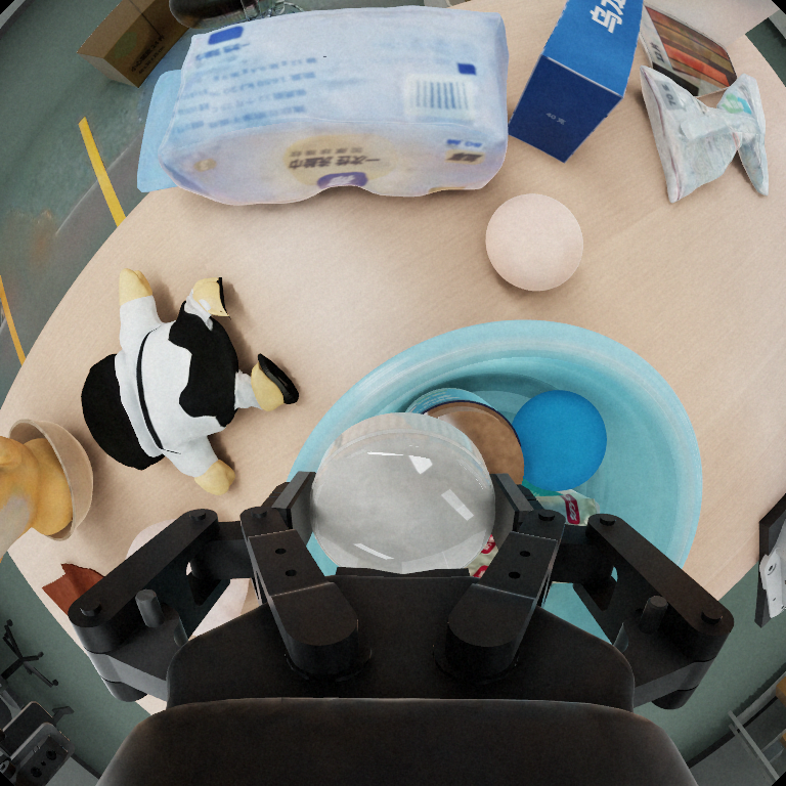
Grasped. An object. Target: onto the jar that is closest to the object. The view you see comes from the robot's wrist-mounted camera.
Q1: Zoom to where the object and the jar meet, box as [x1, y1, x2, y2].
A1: [210, 220, 620, 630]
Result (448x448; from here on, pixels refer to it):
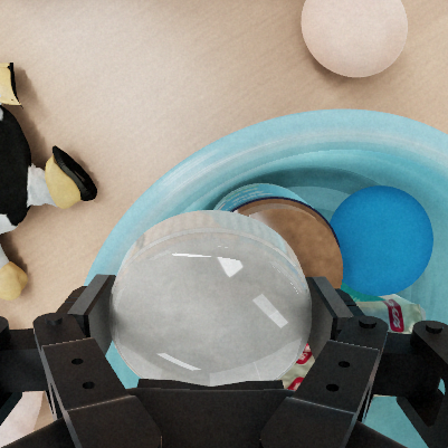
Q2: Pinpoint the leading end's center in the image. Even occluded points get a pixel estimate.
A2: (210, 296)
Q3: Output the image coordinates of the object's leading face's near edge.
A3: (188, 211)
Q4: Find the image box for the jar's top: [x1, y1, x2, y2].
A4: [206, 208, 343, 338]
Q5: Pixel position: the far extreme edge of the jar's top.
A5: (286, 337)
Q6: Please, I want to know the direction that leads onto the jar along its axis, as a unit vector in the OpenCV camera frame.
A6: [0.04, -0.14, 0.99]
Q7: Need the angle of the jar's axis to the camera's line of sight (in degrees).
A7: 22
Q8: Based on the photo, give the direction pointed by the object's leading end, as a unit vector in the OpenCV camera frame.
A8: [0.02, -0.33, 0.94]
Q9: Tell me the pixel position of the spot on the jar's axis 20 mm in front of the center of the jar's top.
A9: (283, 294)
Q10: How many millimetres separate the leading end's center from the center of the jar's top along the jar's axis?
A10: 28 mm
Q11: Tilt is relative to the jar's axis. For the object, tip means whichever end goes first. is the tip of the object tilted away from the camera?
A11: no
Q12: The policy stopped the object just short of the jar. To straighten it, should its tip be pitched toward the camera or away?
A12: Its tip should be pitched away from the camera.
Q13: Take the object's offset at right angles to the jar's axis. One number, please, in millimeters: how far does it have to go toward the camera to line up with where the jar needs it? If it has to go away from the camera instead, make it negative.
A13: -9 mm
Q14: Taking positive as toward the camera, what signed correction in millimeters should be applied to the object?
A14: -9 mm
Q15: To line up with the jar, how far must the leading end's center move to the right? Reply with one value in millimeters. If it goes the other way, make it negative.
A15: 28
